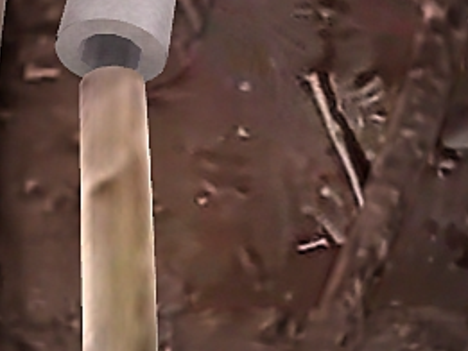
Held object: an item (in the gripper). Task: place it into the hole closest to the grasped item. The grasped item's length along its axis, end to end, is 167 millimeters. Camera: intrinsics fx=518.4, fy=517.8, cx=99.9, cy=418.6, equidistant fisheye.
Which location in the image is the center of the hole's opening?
[110, 54]
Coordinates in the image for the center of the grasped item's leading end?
[112, 84]
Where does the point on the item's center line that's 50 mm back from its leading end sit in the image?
[117, 243]
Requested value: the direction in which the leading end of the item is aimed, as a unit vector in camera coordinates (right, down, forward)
[-0.02, -1.00, -0.02]
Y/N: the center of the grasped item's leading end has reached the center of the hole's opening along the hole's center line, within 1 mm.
No
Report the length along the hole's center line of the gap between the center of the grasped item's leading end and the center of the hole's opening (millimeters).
11.3 mm
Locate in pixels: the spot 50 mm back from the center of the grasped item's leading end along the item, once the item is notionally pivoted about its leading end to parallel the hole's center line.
[83, 240]
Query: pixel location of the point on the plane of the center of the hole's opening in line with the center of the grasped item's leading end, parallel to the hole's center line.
[118, 55]
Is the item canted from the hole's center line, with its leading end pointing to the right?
No
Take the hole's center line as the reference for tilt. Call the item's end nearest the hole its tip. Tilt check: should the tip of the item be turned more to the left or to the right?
right
